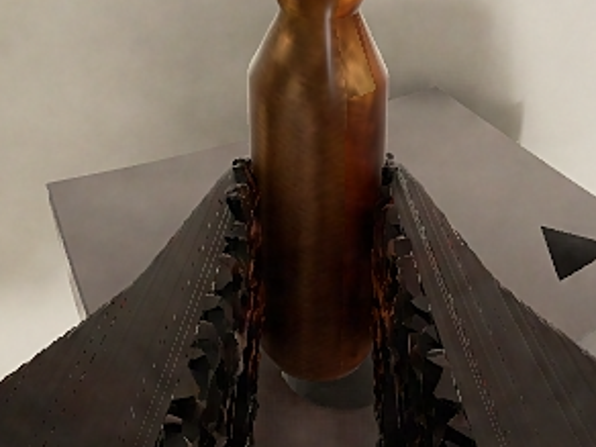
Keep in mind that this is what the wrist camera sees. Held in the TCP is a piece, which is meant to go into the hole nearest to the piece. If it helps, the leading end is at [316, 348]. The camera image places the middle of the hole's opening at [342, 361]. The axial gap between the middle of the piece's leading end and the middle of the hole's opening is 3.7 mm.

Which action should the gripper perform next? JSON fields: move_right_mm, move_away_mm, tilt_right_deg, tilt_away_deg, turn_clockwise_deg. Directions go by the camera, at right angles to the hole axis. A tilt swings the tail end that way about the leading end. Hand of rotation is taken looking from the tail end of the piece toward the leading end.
{"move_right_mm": 3.8, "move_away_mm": 0.3, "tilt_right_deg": 0, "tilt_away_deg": -6, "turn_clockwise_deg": 0}
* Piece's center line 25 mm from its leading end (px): [318, 213]
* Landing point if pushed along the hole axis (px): [316, 362]
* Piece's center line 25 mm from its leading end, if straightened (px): [317, 226]
